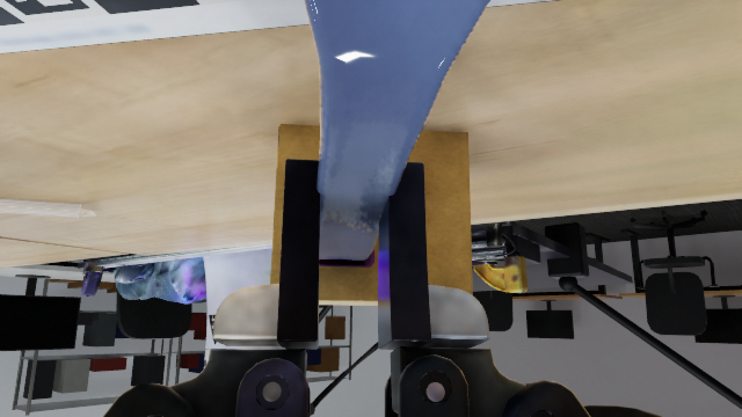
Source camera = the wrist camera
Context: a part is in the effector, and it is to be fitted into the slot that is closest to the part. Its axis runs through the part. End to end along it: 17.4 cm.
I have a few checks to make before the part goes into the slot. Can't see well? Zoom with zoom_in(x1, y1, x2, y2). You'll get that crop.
zoom_in(280, 150, 420, 290)
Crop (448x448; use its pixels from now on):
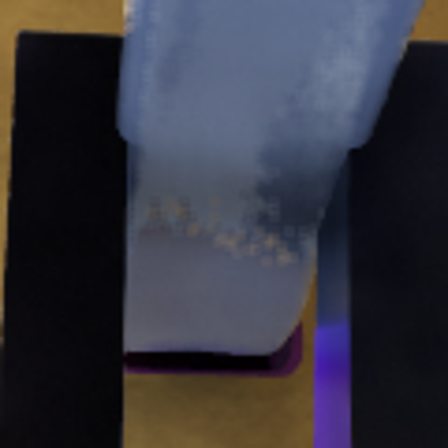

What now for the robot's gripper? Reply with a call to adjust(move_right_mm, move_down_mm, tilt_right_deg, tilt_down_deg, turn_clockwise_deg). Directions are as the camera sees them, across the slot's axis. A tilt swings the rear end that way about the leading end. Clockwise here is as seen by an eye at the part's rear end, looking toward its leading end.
adjust(-1.6, -2.5, -1, 5, 0)
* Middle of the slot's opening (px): (178, 318)
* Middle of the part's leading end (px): (193, 340)
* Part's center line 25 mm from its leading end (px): (205, 279)
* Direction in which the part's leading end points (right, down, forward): [-0.10, 0.31, 0.95]
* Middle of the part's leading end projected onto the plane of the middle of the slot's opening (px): (193, 342)
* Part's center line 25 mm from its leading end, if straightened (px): (201, 305)
